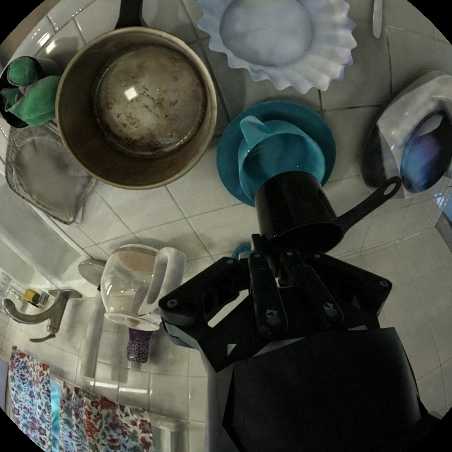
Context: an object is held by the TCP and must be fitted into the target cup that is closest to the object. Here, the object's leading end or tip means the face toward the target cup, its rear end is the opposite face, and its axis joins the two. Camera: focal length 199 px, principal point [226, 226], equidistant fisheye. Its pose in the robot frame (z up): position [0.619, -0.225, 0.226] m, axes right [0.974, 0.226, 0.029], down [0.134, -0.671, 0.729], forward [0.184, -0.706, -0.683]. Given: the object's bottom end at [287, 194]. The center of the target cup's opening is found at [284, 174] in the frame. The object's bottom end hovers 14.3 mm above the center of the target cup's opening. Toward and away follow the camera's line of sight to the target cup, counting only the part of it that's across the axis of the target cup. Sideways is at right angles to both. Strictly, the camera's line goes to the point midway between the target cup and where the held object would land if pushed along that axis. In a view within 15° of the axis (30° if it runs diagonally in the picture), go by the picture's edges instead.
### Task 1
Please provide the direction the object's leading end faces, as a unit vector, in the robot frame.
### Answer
[-0.09, 0.15, -0.99]
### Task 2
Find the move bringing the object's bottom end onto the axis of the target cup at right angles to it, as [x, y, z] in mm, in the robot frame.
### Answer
[-5.8, 14.6, 0.0]
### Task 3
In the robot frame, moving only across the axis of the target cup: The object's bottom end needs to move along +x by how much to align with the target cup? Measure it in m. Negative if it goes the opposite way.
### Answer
-0.0058
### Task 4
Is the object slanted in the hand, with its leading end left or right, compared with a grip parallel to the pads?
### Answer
left
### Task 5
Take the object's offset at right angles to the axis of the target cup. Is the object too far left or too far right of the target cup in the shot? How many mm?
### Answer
Left, 5.8 mm
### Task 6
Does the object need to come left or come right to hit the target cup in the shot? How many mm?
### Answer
Right, 5.8 mm
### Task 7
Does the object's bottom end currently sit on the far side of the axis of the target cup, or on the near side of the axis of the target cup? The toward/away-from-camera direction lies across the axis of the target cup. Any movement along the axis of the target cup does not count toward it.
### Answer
far side
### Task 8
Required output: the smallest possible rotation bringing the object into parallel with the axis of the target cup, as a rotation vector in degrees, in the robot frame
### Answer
[-8, -5, 0]
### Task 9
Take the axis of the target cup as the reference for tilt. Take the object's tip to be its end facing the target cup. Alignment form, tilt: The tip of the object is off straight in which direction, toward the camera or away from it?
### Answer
The tip is off straight by 10° toward the camera.
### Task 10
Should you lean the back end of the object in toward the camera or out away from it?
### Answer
toward
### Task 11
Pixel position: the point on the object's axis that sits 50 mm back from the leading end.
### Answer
[301, 236]
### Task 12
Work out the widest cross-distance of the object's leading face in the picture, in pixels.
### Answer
65 px
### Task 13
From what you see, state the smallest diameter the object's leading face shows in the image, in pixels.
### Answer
42 px
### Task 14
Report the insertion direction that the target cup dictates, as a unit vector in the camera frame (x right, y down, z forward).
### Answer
[-0.03, -0.73, 0.68]
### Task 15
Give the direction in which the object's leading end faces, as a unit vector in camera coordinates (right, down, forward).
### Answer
[-0.08, -0.83, 0.55]
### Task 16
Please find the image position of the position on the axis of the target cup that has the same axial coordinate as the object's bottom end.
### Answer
[288, 182]
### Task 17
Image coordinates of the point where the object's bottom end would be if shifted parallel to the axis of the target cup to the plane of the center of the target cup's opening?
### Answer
[284, 186]
